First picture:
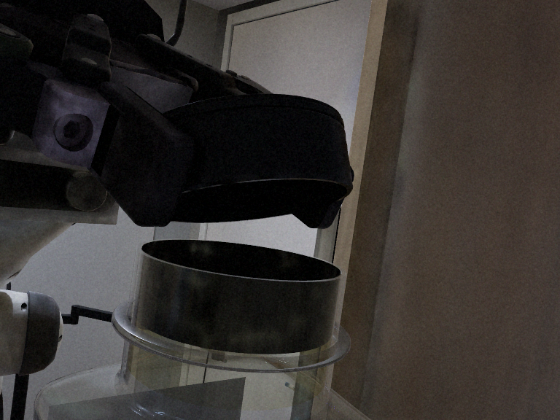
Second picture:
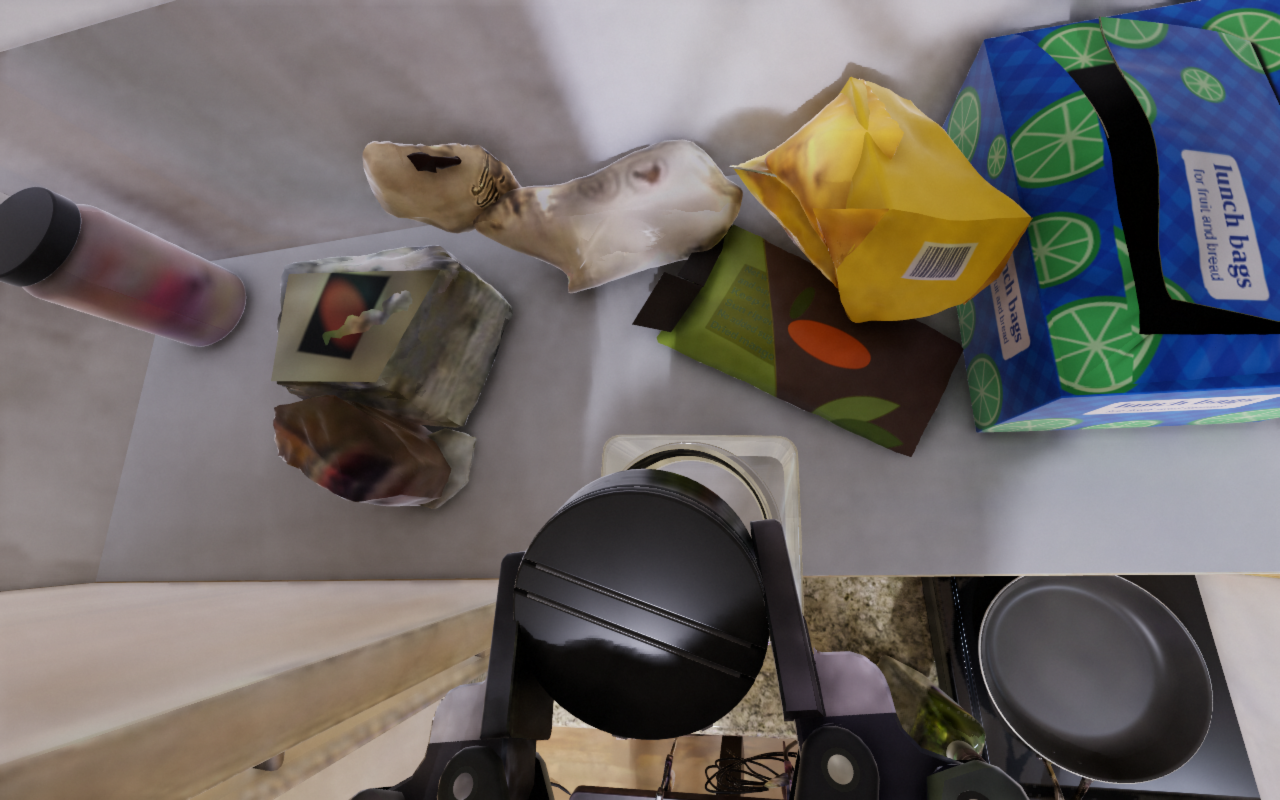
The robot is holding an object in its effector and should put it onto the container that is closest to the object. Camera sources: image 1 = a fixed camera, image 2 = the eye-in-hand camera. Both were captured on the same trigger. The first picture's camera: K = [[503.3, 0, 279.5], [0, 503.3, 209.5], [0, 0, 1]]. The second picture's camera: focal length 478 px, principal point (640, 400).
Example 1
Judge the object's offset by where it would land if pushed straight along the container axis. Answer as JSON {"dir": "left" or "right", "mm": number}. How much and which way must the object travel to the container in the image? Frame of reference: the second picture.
{"dir": "right", "mm": 7}
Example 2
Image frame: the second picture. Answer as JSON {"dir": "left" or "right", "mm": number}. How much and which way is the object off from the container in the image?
{"dir": "left", "mm": 7}
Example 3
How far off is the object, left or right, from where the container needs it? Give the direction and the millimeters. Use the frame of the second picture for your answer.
7 mm left
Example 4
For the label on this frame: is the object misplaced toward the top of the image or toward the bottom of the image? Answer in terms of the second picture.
Bottom
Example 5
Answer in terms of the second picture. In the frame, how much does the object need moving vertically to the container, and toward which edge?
10 mm, toward the top edge
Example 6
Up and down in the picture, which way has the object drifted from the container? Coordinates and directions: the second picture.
Down
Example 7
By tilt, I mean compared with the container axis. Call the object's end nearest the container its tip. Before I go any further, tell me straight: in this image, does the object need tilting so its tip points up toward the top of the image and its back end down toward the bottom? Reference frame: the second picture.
No
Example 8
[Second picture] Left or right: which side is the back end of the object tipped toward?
Right
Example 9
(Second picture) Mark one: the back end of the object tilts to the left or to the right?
right
